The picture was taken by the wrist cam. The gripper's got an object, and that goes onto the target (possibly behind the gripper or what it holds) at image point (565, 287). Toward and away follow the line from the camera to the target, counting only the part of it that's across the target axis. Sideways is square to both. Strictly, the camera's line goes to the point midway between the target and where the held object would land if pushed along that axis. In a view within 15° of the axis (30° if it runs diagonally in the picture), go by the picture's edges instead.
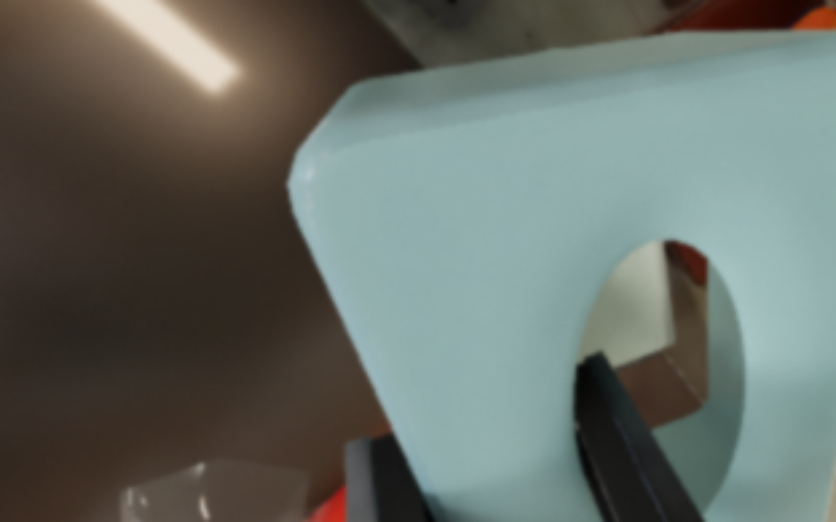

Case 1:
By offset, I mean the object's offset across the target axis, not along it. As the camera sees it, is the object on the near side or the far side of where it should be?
the near side
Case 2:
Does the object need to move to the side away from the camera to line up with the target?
Yes
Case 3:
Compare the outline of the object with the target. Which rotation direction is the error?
Clockwise
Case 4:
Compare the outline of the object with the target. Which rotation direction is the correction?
Counterclockwise
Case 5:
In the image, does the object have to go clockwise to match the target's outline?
No.
